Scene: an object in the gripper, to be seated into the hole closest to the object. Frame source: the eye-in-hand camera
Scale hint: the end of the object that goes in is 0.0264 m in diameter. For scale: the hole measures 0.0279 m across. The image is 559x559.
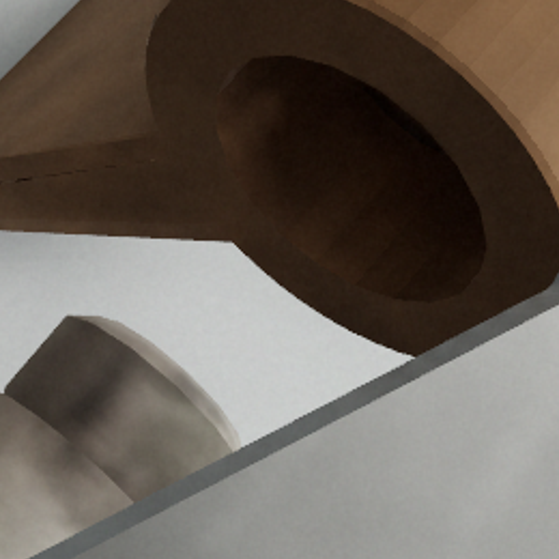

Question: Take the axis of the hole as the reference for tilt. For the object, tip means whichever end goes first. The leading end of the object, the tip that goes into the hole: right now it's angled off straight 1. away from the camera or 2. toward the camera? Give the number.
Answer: 2

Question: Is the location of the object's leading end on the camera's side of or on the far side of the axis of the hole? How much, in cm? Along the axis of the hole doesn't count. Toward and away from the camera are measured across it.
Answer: 1.5 cm to the far side

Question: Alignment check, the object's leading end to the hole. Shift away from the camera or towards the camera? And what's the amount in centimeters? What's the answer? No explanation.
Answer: 1.5 cm towards

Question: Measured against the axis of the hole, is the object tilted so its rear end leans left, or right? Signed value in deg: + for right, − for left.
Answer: -1

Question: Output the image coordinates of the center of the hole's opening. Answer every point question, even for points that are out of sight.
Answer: (344, 183)

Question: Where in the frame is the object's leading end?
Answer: (166, 386)

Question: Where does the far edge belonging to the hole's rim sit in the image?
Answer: (291, 243)

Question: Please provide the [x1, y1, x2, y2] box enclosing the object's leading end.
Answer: [80, 303, 255, 466]

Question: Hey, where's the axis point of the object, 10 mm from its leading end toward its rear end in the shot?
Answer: (93, 464)

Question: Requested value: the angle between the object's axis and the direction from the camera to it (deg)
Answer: 77

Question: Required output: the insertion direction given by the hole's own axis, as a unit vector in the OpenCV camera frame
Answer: [0.65, -0.70, 0.30]

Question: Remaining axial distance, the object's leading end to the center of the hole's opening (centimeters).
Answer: 1.9 cm

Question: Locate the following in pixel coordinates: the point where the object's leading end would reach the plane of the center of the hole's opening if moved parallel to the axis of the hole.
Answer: (287, 248)
